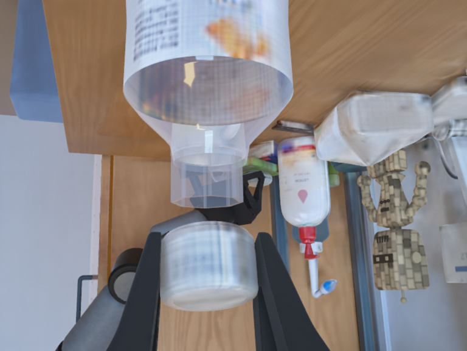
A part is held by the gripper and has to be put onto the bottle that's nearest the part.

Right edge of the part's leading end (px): (249, 235)
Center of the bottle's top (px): (207, 202)
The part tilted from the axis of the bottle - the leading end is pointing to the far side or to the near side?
Far side
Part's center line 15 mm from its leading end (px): (209, 285)
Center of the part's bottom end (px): (206, 238)
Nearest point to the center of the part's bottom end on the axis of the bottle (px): (207, 240)
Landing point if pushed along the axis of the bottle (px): (206, 198)
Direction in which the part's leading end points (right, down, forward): [-0.08, -0.86, 0.51]
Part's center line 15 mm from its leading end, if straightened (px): (207, 287)
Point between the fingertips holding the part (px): (208, 239)
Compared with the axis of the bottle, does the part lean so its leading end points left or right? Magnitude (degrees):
Left, 2 deg
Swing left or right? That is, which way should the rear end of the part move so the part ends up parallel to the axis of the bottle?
Left
